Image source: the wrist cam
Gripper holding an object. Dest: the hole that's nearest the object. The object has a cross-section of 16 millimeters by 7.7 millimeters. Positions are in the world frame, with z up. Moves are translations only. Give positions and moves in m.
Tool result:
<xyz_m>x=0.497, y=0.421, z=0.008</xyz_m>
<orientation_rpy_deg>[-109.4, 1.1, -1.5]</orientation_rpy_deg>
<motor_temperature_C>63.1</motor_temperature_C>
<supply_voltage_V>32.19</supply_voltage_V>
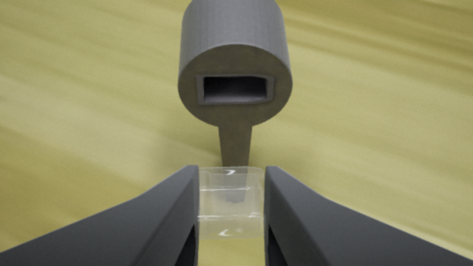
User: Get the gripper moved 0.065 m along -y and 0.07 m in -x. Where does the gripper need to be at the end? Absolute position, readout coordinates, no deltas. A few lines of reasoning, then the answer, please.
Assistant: Now at x=0.497, y=0.421, z=0.008
Move by x=-0.070, y=-0.065, z=0.000
x: 0.497 - 0.070 = 0.427
y: 0.421 - 0.065 = 0.356
z: 0.008 + 0.000 = 0.008
=> x=0.427, y=0.356, z=0.008
